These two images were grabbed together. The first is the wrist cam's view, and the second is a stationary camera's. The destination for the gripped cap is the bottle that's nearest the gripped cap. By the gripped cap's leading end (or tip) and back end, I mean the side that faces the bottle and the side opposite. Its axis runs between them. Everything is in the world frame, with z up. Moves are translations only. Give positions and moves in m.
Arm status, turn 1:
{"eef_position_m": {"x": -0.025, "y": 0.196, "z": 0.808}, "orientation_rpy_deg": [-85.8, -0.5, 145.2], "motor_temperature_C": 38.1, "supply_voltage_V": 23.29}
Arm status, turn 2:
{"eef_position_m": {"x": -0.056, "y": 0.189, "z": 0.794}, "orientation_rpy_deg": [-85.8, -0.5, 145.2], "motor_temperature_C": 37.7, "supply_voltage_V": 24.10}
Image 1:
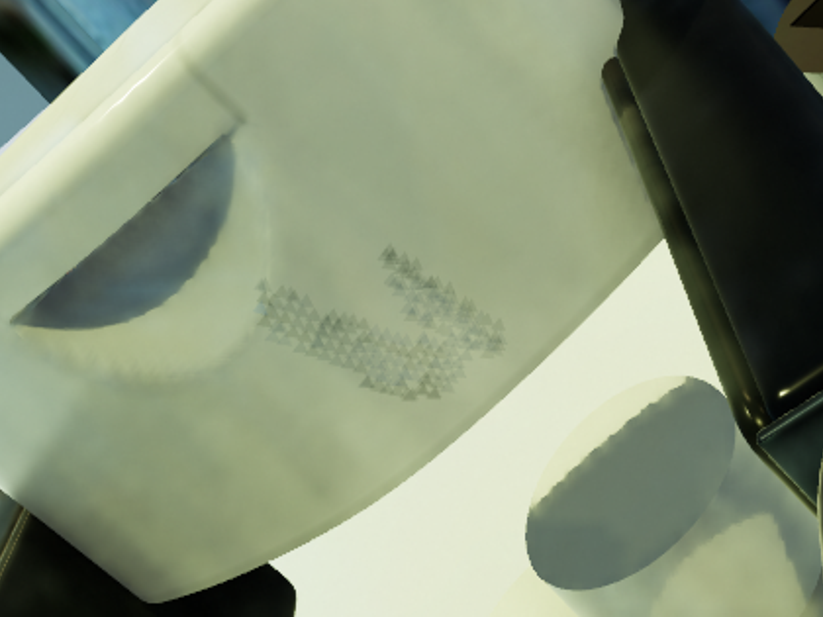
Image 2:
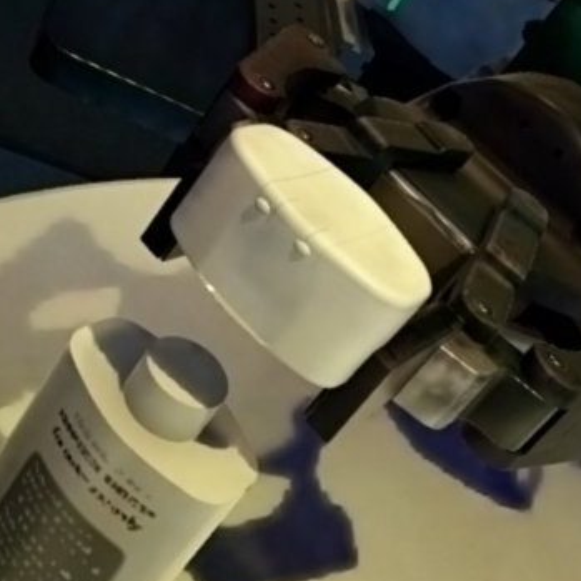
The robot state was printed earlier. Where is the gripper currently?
{"x": -0.056, "y": 0.189, "z": 0.794}
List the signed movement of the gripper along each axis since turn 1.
{"x": -0.031, "y": -0.007, "z": -0.014}
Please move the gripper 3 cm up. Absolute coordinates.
{"x": -0.056, "y": 0.189, "z": 0.824}
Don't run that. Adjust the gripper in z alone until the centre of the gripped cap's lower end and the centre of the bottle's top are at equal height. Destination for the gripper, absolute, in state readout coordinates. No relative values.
{"x": -0.056, "y": 0.189, "z": 0.772}
